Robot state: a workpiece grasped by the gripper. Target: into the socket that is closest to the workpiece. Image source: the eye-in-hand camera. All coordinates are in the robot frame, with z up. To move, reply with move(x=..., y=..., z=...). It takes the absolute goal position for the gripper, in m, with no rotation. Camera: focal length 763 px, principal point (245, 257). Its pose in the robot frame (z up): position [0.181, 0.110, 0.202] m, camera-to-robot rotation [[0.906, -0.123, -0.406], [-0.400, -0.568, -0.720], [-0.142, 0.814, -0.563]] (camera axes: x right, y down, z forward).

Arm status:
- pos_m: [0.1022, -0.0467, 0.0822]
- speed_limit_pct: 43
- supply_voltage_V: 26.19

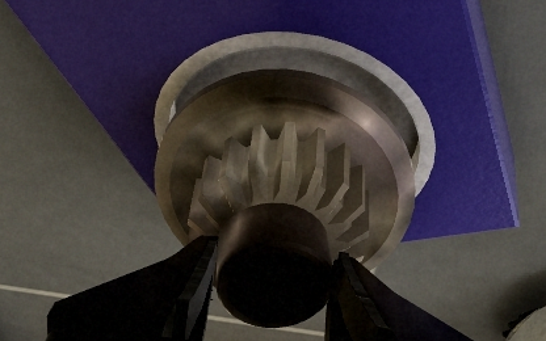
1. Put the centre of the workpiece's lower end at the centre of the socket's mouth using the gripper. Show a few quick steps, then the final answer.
Now at [0.1022, -0.0467, 0.0822]
Move by [0.0005, -0.0011, -0.0158]
x: 0.1022 + 0.0005 = 0.1027
y: -0.0467 - 0.0011 = -0.0478
z: 0.0822 - 0.0158 = 0.0664
Final answer: move(x=0.1027, y=-0.0478, z=0.0664)
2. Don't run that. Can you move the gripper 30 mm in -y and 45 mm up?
move(x=0.1022, y=-0.0767, z=0.1272)
